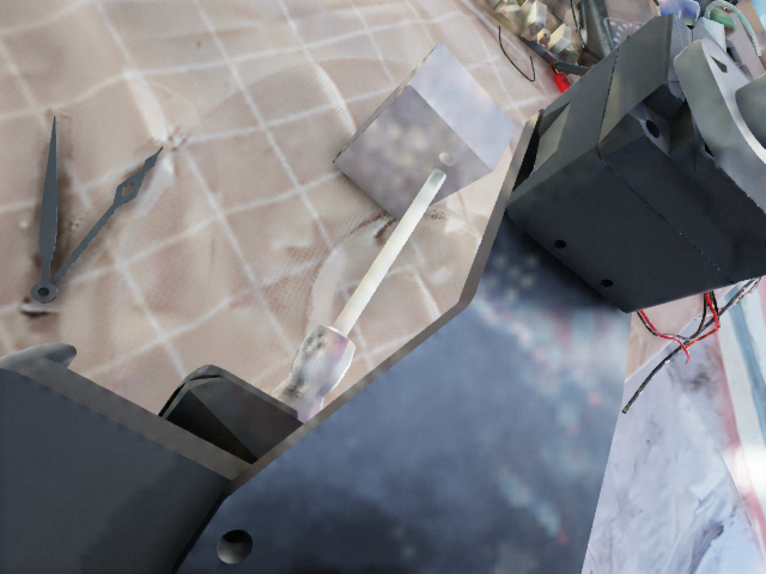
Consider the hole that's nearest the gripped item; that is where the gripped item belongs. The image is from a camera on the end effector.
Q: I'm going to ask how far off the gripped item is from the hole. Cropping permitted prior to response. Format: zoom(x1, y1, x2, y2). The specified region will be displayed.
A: zoom(360, 130, 480, 250)
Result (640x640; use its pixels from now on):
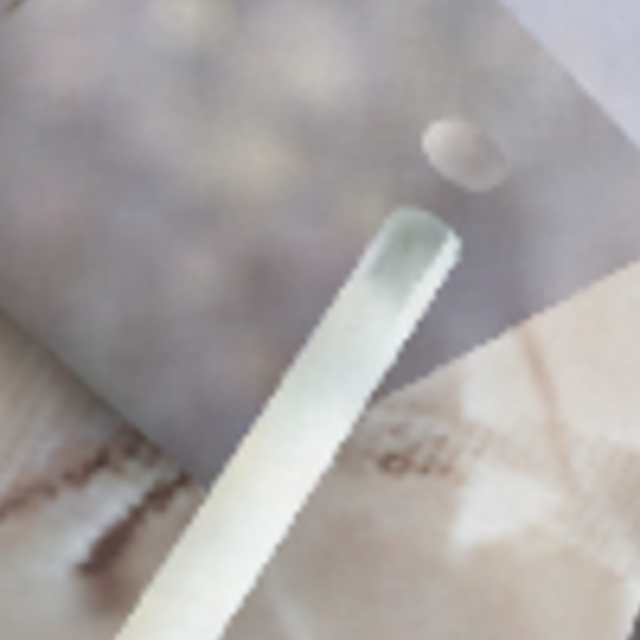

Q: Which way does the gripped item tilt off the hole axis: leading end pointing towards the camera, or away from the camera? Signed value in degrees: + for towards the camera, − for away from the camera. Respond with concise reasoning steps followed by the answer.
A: Leading end at (423, 235)
30 mm back along its center line: (252, 528)
If it were straight, that would be at (258, 508)
The difference has a component of 22.4 px away from the camera
At about 7.48 px/mm, that's 22.4 / 7.48 = 3.0 mm
Its tail end leans asin(3.0 / 30) = 6° that way, so its leading end points towards the camera
=> 6

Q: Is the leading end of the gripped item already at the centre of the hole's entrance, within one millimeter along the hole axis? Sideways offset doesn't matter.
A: No
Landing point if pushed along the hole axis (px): (471, 156)
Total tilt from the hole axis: 6°
